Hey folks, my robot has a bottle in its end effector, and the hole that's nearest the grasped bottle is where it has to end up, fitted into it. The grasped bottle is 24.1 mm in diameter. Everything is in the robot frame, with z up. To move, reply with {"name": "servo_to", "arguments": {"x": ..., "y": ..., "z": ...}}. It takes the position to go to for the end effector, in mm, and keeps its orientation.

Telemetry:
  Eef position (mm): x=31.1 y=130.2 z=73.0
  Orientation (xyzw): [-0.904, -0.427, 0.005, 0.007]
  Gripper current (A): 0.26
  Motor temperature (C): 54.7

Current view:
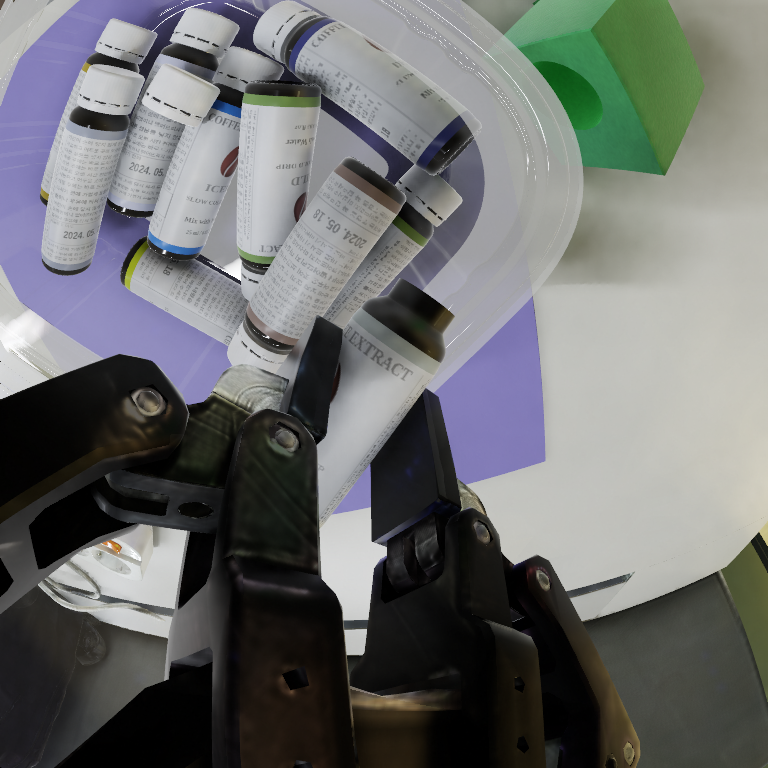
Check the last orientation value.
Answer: [-0.904, -0.427, 0.005, 0.007]

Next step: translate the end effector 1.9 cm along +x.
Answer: {"name": "servo_to", "arguments": {"x": 50.1, "y": 130.2, "z": 73.0}}
